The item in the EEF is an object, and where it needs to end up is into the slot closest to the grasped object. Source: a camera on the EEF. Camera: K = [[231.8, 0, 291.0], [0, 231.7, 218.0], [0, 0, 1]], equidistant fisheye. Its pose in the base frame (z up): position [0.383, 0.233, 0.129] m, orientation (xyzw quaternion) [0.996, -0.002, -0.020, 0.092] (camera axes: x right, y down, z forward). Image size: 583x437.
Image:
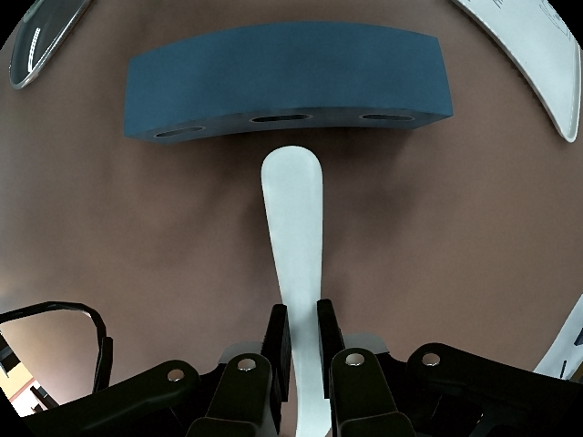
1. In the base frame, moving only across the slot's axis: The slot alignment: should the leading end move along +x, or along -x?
-x

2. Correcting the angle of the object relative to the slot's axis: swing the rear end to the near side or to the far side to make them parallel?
Far side

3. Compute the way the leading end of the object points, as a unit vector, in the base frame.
[-0.08, 0.98, -0.18]

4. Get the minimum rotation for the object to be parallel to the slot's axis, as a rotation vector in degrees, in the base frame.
[10, 1, -2]

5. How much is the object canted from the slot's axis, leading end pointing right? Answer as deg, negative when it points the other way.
-1

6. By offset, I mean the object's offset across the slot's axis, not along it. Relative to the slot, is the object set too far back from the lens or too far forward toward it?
Too far forward toward the lens, 9 mm.

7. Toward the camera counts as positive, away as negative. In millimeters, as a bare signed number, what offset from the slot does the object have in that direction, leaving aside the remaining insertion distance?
9

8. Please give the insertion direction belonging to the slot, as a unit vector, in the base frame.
[-0.05, 1.00, 0.00]

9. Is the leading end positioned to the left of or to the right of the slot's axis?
Right

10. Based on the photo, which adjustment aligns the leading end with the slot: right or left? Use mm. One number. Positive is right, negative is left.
-3
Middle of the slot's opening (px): (280, 118)
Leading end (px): (289, 146)
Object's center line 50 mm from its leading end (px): (298, 270)

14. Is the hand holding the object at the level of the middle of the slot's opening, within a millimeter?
No
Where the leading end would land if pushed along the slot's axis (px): (287, 112)
